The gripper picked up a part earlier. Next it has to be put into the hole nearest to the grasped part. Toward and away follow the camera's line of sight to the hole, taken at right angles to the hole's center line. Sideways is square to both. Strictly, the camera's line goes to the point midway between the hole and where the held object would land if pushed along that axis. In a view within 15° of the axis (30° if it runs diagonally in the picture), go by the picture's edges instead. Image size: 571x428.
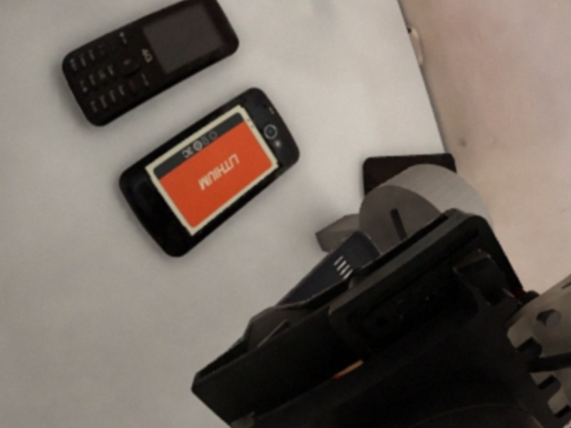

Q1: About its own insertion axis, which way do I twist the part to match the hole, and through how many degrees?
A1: Clockwise, through 5 degrees.

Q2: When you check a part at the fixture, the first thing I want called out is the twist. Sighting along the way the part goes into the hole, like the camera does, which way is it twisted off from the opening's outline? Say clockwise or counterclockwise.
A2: counterclockwise

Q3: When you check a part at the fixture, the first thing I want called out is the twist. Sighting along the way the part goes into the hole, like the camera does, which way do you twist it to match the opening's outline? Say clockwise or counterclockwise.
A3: clockwise

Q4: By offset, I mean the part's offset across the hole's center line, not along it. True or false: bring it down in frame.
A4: True

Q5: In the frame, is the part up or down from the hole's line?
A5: It's up from the line in the frame.

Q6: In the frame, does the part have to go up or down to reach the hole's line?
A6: It has to go down in the frame.

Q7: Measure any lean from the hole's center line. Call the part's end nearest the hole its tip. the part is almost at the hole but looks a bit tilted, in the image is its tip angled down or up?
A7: its tip is angled up.

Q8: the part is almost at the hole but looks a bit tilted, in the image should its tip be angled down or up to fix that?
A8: its tip should be angled down.
